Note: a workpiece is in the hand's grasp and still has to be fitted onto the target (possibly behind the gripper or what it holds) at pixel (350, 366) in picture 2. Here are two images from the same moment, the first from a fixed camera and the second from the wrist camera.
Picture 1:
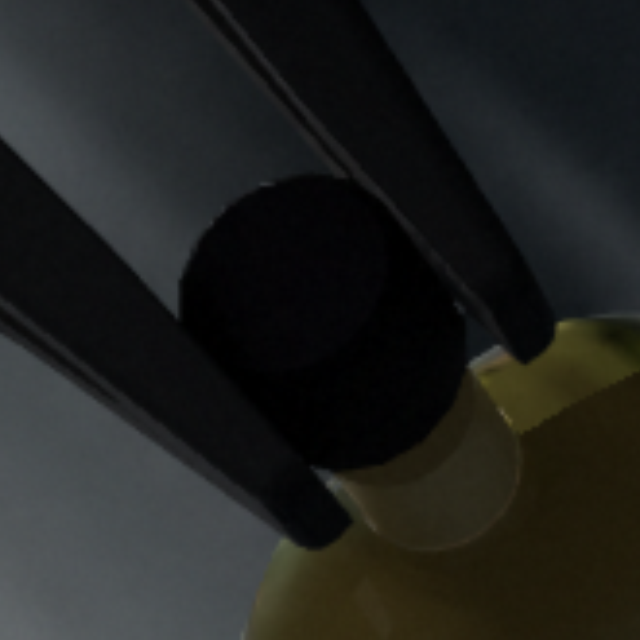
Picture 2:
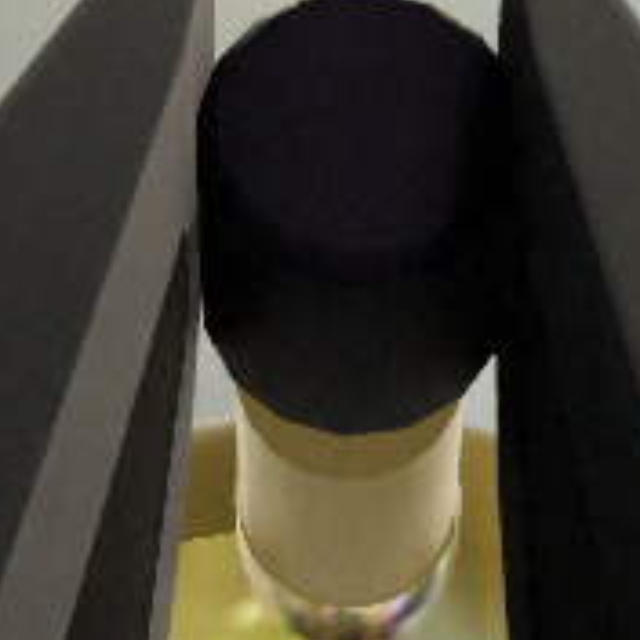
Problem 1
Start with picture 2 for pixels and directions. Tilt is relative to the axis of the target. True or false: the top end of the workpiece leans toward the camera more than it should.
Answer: True
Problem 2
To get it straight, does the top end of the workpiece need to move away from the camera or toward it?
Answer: Away
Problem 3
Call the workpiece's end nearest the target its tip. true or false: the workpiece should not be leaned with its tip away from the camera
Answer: true
